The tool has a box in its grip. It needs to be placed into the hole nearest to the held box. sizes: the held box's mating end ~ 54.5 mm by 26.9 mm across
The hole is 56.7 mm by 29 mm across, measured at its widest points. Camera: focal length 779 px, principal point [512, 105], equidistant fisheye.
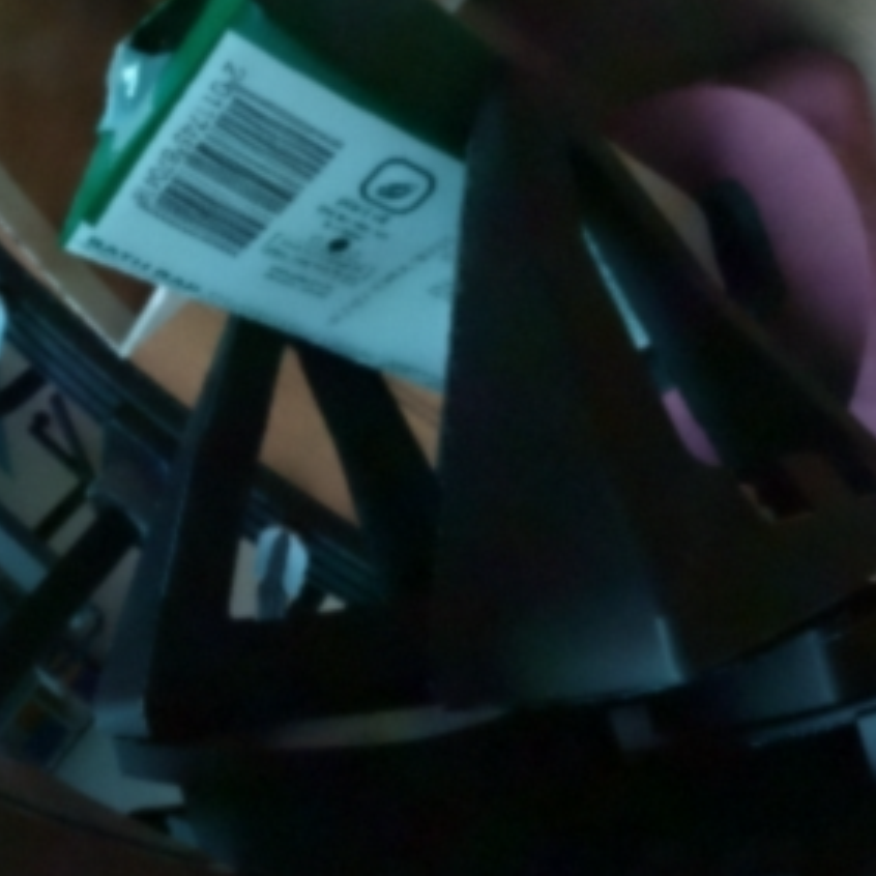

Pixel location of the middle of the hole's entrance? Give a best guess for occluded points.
[624, 325]
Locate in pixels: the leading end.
[594, 314]
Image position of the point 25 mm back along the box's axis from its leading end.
[493, 265]
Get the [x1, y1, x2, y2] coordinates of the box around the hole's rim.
[518, 201, 763, 431]
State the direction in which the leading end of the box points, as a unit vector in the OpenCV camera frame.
[0.71, 0.48, 0.51]
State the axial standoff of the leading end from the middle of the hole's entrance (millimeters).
4.6
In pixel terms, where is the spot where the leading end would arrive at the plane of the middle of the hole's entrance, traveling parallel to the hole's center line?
[611, 320]
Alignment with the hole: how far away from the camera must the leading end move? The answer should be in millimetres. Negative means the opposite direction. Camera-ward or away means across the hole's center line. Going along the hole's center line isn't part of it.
-3.7
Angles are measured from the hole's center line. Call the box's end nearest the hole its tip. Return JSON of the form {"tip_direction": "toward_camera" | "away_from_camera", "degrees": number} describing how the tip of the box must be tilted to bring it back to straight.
{"tip_direction": "toward_camera", "degrees": 2}
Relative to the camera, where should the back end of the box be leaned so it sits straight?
Away from the camera
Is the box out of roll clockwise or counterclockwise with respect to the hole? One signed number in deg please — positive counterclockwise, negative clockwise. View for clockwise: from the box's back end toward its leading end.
0
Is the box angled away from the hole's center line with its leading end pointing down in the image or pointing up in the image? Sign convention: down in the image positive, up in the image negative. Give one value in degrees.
4
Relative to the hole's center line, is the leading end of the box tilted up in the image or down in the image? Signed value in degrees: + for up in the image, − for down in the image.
-4
